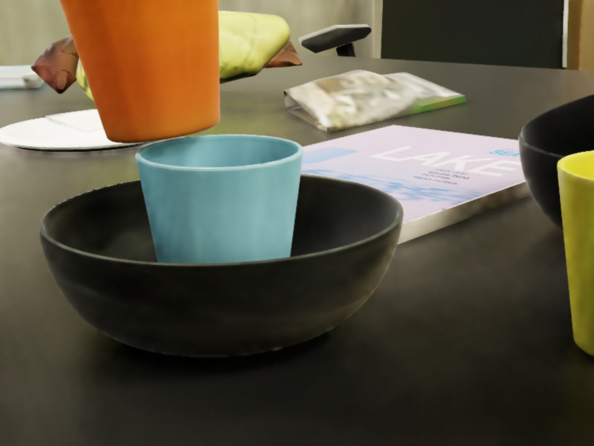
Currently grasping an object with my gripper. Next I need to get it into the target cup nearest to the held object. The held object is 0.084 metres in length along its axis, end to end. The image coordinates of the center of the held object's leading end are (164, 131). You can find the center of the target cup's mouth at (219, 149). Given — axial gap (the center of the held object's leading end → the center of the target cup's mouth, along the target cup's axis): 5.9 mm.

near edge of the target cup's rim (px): (222, 166)
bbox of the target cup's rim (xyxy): [140, 135, 297, 167]
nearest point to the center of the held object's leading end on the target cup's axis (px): (219, 137)
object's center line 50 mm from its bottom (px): (146, 26)
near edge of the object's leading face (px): (162, 140)
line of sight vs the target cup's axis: 78.5 degrees
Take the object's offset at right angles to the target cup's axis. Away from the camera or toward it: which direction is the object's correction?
Toward the camera.
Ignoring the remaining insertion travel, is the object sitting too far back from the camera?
Yes.
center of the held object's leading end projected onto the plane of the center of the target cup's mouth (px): (164, 143)
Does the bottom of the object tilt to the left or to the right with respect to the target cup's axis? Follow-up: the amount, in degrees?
right, 6.7 degrees
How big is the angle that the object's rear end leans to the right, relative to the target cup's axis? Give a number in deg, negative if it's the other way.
-6.7
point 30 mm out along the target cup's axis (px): (217, 85)
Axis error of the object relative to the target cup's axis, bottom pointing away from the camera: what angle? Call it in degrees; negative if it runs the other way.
-1.1
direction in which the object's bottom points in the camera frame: [0.14, 0.96, 0.26]
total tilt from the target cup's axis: 6.8 degrees
